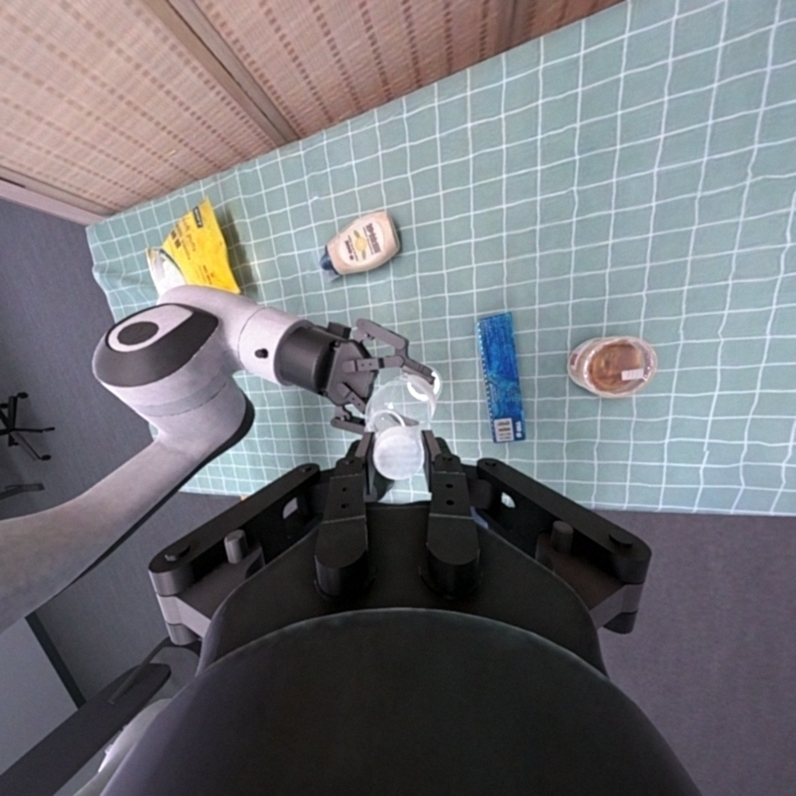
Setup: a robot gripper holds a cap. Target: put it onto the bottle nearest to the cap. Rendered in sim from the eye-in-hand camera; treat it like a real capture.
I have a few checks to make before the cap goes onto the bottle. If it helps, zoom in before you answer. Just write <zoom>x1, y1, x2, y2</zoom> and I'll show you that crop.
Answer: <zoom>340, 370, 490, 520</zoom>
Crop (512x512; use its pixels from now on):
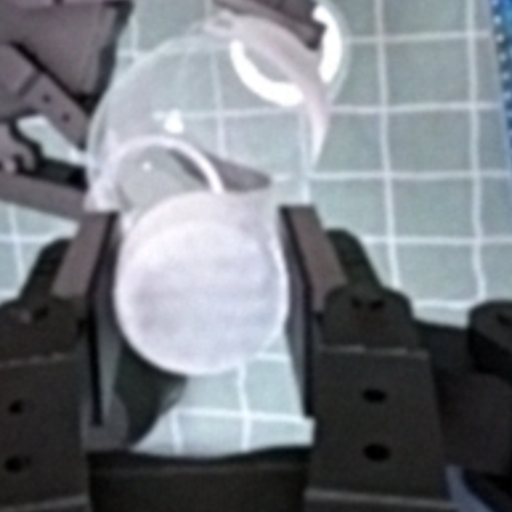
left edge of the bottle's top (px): (83, 216)
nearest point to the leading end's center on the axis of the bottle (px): (108, 259)
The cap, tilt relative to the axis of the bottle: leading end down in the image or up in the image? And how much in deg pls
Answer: up, 4.1°
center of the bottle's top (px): (140, 222)
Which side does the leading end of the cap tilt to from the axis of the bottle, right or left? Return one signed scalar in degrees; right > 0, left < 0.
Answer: -15.2
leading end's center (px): (200, 263)
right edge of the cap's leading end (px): (281, 261)
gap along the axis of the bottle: 19.4 mm
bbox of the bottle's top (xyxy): [83, 163, 199, 278]
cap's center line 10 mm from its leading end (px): (201, 291)
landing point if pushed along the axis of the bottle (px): (223, 225)
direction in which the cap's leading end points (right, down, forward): [-0.01, -0.30, 0.95]
